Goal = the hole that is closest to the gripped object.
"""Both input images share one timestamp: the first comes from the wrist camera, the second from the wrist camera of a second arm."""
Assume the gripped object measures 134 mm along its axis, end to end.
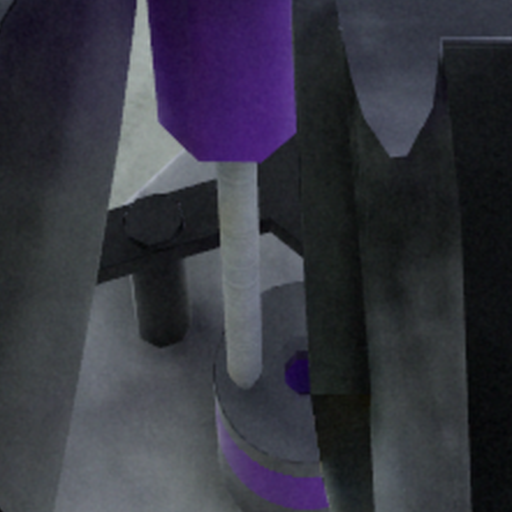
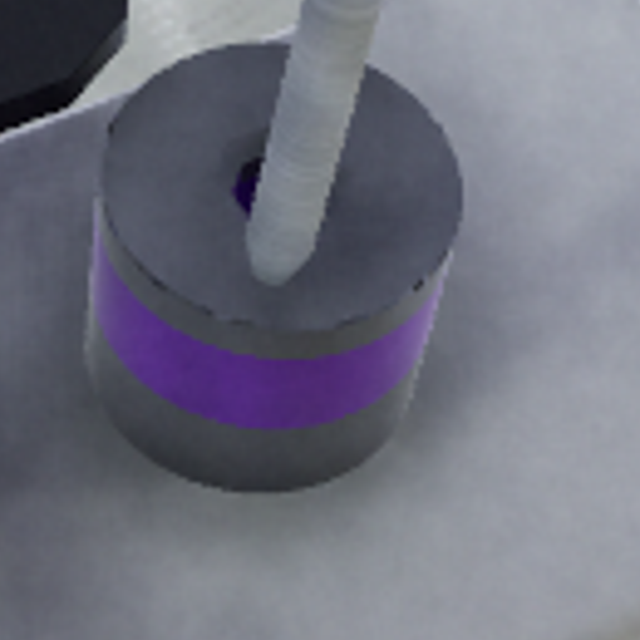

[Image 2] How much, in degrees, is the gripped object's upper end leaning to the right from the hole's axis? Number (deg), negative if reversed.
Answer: 3
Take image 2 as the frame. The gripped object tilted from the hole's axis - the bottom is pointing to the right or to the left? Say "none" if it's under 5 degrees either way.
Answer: none
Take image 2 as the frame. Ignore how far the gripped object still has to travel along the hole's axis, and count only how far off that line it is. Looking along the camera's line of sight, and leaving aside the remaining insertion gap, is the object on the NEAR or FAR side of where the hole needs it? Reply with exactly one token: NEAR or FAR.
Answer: NEAR
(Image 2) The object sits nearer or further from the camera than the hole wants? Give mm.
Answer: Nearer, 9 mm.
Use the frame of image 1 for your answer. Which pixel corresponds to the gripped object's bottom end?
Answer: (245, 380)
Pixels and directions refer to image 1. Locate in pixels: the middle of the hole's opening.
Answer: (307, 367)
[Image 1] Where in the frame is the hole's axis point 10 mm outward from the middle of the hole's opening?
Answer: (308, 331)
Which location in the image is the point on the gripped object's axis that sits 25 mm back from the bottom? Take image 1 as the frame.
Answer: (241, 294)
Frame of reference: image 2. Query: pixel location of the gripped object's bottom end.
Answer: (271, 271)
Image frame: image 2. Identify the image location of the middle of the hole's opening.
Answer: (281, 178)
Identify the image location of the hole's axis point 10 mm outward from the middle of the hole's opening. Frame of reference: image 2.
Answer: (295, 95)
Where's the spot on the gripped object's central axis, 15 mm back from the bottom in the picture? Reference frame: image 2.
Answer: (303, 149)
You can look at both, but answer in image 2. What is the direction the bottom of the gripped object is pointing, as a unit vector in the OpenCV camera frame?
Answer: [-0.06, 0.54, 0.84]
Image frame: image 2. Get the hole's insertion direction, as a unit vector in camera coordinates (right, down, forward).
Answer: [-0.02, 0.55, 0.83]
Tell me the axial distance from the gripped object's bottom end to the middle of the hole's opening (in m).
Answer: 0.001 m
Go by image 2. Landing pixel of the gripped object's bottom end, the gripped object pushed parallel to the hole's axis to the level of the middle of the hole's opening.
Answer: (270, 278)
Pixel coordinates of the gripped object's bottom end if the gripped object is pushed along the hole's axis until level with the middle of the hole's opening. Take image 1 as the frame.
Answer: (245, 383)
